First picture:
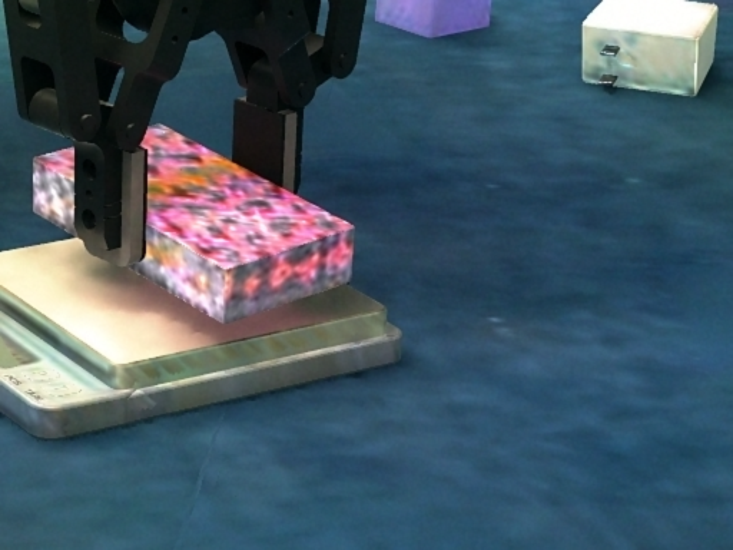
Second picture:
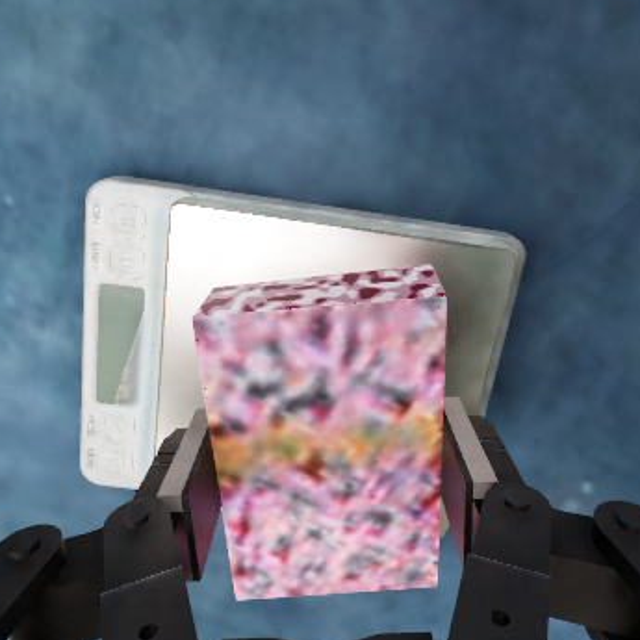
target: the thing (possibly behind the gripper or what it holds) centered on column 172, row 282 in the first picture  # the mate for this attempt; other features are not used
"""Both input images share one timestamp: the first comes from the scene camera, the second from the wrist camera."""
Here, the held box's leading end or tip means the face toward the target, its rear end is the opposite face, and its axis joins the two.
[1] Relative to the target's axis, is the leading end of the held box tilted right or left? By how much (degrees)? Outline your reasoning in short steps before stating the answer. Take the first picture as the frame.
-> Leading end at (187,246)
10 mm back along its center line: (190,217)
If it were straight, that would be at (188,216)
The difference has a component of 2.7 px right
At about 3.19 px/mm, that's 2.7 / 3.19 = 0.8 mm
Its rear end leans asin(0.8 / 10) = 5° that way, so its leading end points left
So: 5° left

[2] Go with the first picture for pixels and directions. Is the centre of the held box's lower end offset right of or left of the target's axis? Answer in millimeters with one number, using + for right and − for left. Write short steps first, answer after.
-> Leading end at (187,246), target at (172,282)
Gap along the axis ≈ 13.1 mm
Pushed straight on, it lands at (186,285)
Its miss has a component of 13.9 px right
Scale that way ≈ 3.16 px/mm
Offset = 13.9 / 3.16 = 4.4 mm
So: 4.4

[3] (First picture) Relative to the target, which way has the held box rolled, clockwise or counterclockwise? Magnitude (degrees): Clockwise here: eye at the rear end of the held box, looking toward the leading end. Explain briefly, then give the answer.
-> Across its leading end, its midline runs from (90,192) to (290,303)
Matched to the target, that would run from (114,187) to (265,309)
So it's rolled about 12° counterclockwise
So: 12° counterclockwise

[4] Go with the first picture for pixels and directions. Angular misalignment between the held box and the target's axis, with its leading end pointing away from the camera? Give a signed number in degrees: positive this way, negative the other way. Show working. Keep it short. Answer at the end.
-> Leading end at (187,246)
10 mm back along its center line: (190,217)
If it were straight, that would be at (188,216)
The difference has a component of 0.8 px closer to the camera
At about 1.09 px/mm, that's 0.8 / 1.09 = 0.7 mm
Its rear end leans asin(0.7 / 10) = 4° that way, so its leading end points farther from the camera
So: 4

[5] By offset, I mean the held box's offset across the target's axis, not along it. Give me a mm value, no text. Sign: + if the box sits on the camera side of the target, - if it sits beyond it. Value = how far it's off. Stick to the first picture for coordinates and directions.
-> 1.5
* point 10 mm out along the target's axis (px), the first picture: (173,253)
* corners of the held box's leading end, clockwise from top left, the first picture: (23,209), (154,175), (354,283), (223,325)
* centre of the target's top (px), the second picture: (321,386)
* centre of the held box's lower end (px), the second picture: (328,422)
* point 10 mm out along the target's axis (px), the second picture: (320,403)
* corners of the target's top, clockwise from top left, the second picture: (167,197), (523,249), (447,542), (148,503)
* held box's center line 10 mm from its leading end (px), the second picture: (329,446)
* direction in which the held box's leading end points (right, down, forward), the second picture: [-0.01, -0.38, 0.92]
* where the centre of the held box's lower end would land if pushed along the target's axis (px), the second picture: (329,398)
